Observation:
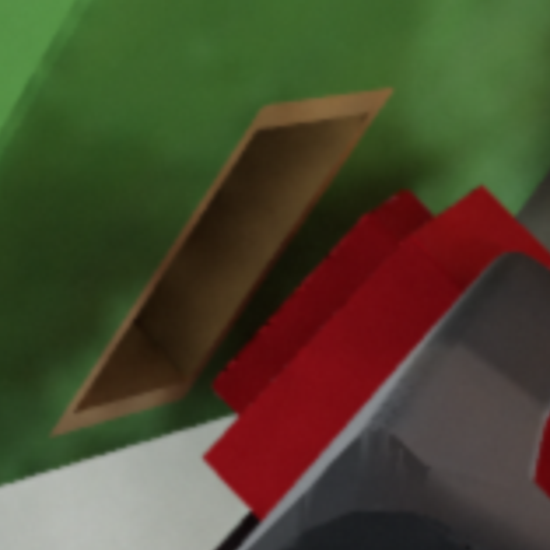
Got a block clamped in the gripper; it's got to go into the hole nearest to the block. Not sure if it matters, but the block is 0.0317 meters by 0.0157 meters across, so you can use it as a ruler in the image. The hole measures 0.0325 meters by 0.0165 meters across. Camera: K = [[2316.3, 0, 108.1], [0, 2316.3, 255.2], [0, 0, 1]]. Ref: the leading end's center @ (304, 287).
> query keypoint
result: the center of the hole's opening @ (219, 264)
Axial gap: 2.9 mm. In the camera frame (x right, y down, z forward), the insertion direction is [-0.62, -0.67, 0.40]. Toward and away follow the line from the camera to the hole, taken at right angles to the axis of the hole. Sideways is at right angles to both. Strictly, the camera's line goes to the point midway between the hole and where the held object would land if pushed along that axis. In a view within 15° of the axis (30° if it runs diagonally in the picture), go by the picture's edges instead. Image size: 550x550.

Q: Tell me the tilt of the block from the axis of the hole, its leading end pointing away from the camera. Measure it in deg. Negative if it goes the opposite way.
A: -14
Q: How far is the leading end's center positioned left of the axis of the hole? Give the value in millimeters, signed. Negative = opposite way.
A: -4.0
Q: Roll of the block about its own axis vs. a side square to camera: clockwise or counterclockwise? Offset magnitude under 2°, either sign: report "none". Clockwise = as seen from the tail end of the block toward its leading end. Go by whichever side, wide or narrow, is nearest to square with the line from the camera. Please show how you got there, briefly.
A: Across its leading end, its midline runs from (228, 371) to (386, 197)
Square to the camera, that would run from (204, 383) to (405, 190)
So it's rolled about 33° counterclockwise
So: Counterclockwise
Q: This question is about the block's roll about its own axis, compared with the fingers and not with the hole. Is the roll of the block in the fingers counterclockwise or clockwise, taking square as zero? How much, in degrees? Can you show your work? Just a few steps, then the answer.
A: Across its leading end, its midline runs from (228, 371) to (386, 197)
Square in the fingers, that would run from (224, 373) to (390, 194)
So it's rolled about 4° counterclockwise
So: Counterclockwise, 4°
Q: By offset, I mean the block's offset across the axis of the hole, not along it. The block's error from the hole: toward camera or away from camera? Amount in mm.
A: Away from camera, 10.9 mm.
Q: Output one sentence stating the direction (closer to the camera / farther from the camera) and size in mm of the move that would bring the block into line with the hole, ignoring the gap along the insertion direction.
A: Move it 10.9 mm closer to the camera.
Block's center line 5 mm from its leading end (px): (343, 327)
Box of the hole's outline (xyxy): [72, 112, 370, 413]
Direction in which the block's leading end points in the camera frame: [-0.68, -0.71, 0.17]
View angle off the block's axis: 84°
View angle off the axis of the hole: 68°
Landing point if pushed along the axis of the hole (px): (283, 265)
